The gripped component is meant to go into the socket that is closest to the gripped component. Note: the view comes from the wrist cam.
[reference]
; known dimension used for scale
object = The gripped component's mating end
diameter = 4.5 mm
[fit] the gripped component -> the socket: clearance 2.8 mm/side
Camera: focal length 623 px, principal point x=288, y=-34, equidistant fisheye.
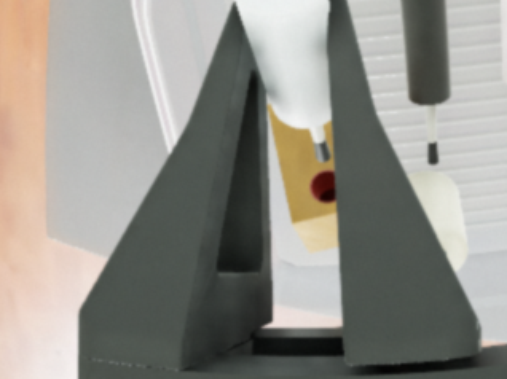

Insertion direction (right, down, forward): [0.18, 0.65, 0.74]
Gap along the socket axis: 17.5 mm
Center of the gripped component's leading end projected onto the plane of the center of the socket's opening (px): x=330, y=177
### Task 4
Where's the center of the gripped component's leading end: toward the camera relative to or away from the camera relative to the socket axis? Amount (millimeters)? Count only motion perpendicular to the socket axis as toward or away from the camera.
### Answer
Away, 2.5 mm
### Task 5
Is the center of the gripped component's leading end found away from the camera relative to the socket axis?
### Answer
Yes
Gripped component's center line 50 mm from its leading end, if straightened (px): x=294, y=66
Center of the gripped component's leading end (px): x=323, y=155
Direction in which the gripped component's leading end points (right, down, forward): [0.17, 0.71, 0.68]
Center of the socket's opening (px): x=327, y=186
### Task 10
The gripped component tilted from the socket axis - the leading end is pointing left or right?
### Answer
Left
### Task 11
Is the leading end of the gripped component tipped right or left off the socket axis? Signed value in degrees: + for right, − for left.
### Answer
-2
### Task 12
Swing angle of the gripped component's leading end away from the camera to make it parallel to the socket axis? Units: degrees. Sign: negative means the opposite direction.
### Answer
5
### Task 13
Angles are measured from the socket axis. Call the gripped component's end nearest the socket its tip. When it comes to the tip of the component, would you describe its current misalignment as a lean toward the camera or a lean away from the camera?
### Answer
Toward
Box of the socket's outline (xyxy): [311, 171, 344, 201]
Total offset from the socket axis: 3.0 mm
